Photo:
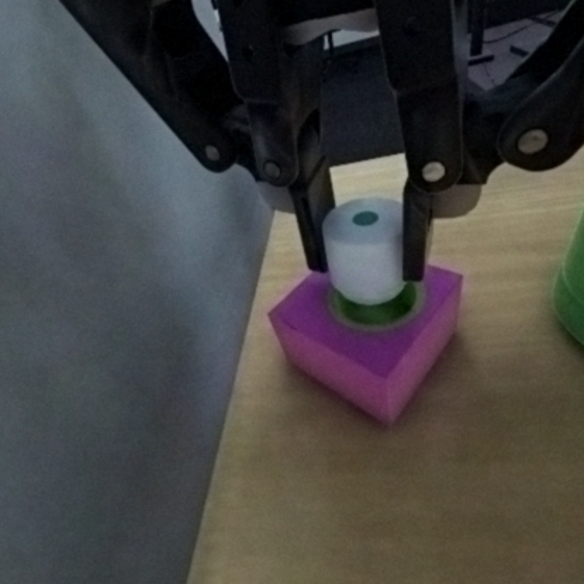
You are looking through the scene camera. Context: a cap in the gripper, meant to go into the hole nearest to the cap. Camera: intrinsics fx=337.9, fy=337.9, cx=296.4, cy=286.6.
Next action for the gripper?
Move the cap 1.0 mm right and 2.1 mm towards the camera. Then guide it straight in.
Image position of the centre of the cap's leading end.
[370, 281]
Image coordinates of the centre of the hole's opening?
[374, 293]
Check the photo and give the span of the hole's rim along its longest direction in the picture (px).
82
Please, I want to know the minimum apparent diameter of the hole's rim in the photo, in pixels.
57
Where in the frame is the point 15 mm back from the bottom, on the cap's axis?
[368, 250]
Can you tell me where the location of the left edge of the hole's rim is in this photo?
[334, 297]
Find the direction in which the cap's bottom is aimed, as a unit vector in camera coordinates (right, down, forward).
[0.21, 0.72, 0.66]
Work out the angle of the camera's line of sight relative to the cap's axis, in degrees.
47.1
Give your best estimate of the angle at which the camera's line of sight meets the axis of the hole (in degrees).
45.0
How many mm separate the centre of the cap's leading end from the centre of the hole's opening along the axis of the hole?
4.9 mm
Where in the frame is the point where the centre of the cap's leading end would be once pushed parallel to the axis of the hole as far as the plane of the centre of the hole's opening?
[371, 289]
